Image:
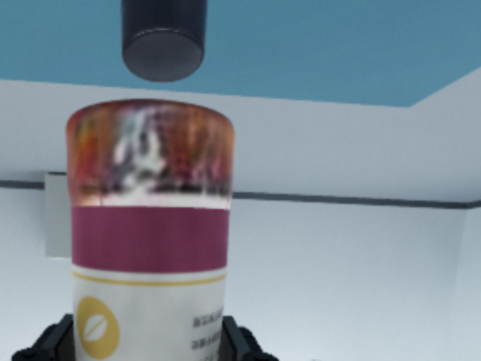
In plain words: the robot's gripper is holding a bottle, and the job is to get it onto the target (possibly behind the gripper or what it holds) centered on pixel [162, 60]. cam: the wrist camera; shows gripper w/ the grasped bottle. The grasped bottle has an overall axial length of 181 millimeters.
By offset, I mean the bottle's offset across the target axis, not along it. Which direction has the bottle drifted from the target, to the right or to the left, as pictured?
It has drifted to the left.
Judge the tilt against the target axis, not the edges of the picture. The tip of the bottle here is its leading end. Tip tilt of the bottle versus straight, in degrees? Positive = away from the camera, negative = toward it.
-9.6°
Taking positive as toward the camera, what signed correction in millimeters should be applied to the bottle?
+2 mm
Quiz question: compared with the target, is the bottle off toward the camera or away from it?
Away from it
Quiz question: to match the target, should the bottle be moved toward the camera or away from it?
Toward it
